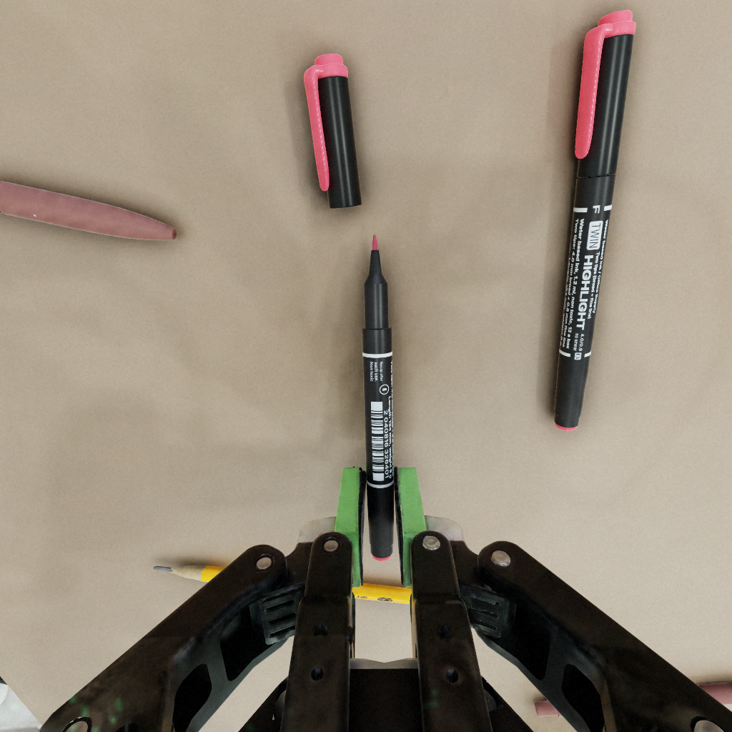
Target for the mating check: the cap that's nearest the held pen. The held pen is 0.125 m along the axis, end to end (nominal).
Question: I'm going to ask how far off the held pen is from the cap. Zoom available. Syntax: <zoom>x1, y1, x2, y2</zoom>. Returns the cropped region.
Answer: <zoom>280, 160, 430, 310</zoom>
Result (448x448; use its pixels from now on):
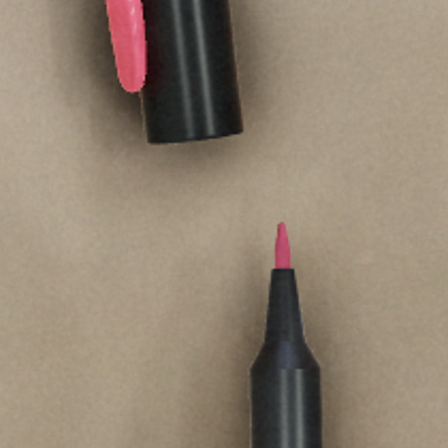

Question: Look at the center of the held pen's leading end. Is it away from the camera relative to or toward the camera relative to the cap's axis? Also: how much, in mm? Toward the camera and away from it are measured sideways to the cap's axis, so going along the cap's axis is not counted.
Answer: Unclear from this view: probably between 3 mm toward and 12 mm away. A closer look or another angle would help.

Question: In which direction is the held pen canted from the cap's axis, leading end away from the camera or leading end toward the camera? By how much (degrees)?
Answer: away, 12 degrees

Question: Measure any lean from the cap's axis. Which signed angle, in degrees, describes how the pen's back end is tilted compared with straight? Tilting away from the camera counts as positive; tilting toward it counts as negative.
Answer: -12°
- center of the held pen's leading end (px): (281, 221)
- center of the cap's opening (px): (195, 138)
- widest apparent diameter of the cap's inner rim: 80 px
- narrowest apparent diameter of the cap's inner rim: 5 px
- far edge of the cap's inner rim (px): (196, 135)
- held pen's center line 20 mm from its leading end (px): (285, 400)
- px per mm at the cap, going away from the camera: 0.6
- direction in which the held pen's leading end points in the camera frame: [-0.03, -0.97, -0.23]
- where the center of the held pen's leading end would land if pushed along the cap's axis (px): (273, 128)
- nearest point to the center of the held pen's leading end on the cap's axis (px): (206, 231)
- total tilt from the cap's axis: 13 degrees
